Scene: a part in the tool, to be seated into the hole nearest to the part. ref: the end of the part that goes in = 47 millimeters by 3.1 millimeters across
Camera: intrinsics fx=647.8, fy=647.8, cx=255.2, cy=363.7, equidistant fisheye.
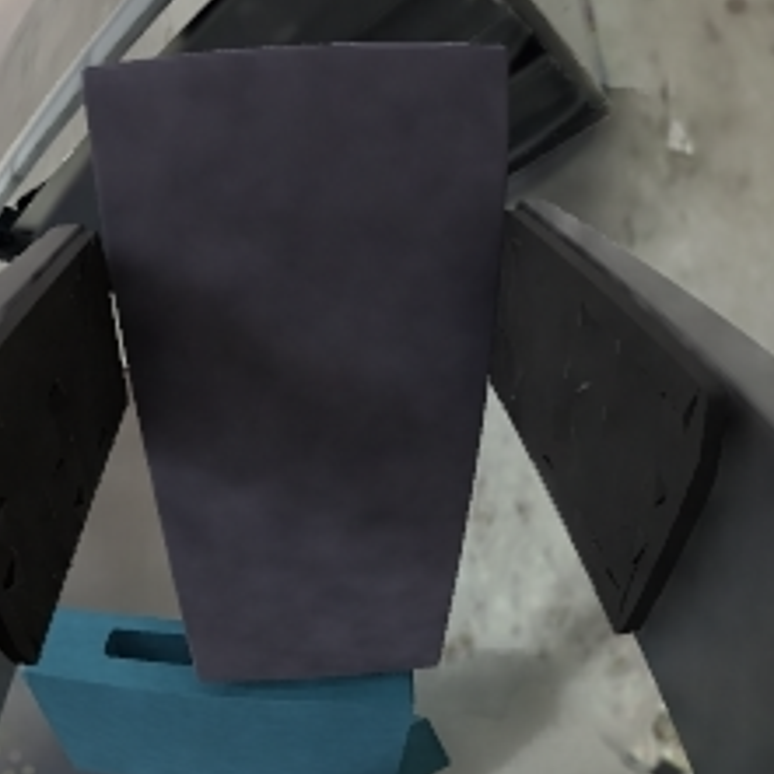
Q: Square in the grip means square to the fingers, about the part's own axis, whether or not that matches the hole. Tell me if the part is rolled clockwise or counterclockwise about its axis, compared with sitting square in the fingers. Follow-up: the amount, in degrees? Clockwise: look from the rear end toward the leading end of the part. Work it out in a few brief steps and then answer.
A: Across its leading end, its midline runs from (199, 678) to (437, 662)
Square in the fingers, that would run from (199, 676) to (437, 665)
So it's rolled about 1° counterclockwise
So: counterclockwise, 1°

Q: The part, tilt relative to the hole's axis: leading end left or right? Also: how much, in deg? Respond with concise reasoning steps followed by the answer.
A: Leading end at (318, 674)
50 mm back along its center line: (316, 477)
If it were straight, that would be at (322, 474)
The difference has a component of 6.7 px left
At about 7.02 px/mm, that's 6.7 / 7.02 = 1.0 mm
Its rear end leans asin(1.0 / 50) = 1° that way, so its leading end points right
So: right, 1°

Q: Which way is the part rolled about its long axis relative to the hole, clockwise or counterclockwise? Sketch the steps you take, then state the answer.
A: Across its leading end, its midline runs from (199, 678) to (437, 662)
Matched to the hole, that would run from (200, 668) to (438, 673)
So it's rolled about 6° counterclockwise
So: counterclockwise

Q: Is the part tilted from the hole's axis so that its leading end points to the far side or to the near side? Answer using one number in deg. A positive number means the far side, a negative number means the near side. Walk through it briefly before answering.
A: If it were straight, the part would be seen about 34° from end-on
It's seen about 33° from end-on
Its rear end leans 34 - 33 = 1° to the near side, so its leading end points to the far side
So: 1

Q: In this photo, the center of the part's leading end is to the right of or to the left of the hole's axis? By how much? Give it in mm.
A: right, 17.9 mm

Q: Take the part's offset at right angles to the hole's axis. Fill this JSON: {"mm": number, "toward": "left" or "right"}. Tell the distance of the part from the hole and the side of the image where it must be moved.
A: {"mm": 17.9, "toward": "left"}

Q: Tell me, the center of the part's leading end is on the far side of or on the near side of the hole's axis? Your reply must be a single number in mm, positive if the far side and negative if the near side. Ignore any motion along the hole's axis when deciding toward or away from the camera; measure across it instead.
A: -9.3
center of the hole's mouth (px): (227, 652)
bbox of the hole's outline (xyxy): [101, 626, 354, 673]
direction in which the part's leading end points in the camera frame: [0.07, 0.87, 0.49]
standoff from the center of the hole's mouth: 3.3 mm
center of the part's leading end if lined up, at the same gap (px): (225, 643)
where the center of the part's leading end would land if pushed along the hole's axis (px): (318, 683)
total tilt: 1°
